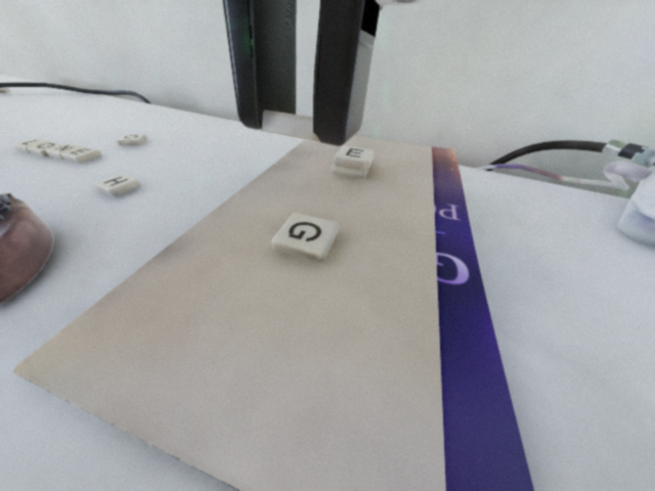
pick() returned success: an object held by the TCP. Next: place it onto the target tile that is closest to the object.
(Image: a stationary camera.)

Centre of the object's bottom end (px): [302, 138]
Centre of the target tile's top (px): [306, 230]
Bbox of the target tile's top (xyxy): [269, 210, 340, 255]
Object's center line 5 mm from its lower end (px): [305, 119]
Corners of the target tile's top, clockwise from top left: [293, 210], [340, 221], [323, 255], [269, 240]
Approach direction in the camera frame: [-0.04, 0.74, 0.67]
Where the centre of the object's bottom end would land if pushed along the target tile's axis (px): [305, 221]
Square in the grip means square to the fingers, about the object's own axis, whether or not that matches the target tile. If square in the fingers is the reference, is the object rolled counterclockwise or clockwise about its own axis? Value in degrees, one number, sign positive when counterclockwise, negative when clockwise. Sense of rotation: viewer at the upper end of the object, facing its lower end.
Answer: -8
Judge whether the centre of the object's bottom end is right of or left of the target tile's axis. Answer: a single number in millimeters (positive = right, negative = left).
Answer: -0.3
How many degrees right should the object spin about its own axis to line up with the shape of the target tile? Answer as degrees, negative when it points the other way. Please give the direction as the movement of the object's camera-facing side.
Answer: 8
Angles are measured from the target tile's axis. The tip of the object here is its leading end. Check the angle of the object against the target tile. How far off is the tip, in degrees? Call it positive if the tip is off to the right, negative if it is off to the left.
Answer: -9°
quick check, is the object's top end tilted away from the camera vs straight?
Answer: yes
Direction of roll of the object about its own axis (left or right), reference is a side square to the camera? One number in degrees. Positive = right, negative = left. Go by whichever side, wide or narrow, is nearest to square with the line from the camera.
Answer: -31
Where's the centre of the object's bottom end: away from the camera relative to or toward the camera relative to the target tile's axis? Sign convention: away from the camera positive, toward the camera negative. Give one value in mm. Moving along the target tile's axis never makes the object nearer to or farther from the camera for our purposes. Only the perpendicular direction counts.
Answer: 5.4
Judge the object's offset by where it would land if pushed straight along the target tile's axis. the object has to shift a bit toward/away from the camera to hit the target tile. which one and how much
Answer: toward, 5.4 mm
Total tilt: 19°
